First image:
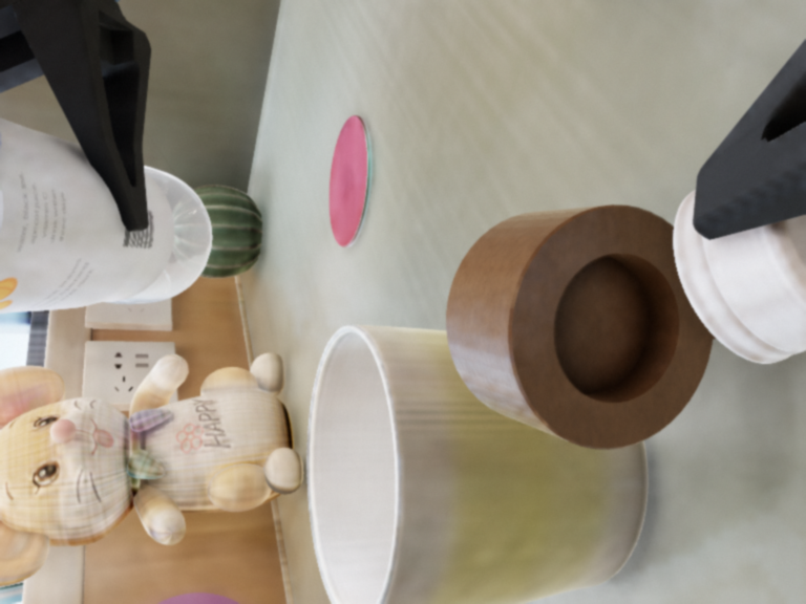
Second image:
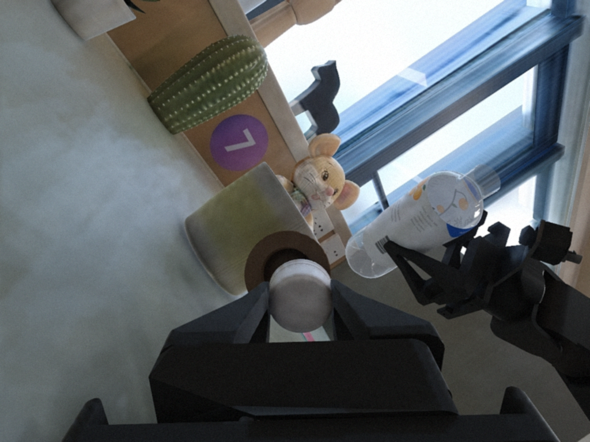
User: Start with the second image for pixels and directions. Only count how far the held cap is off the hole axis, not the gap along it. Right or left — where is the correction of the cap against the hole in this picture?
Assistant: Left
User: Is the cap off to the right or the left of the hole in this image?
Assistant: The right
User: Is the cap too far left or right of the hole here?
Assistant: right
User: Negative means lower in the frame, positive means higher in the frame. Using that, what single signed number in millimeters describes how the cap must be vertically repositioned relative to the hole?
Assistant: +8 mm
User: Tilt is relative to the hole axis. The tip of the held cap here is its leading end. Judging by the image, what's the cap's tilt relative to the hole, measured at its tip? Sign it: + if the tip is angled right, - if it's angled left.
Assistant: -4°
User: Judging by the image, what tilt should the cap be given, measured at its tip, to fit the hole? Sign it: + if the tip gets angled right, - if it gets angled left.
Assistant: 4°
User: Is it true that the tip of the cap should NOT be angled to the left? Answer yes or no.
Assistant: yes
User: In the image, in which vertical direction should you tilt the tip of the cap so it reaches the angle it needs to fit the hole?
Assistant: Down
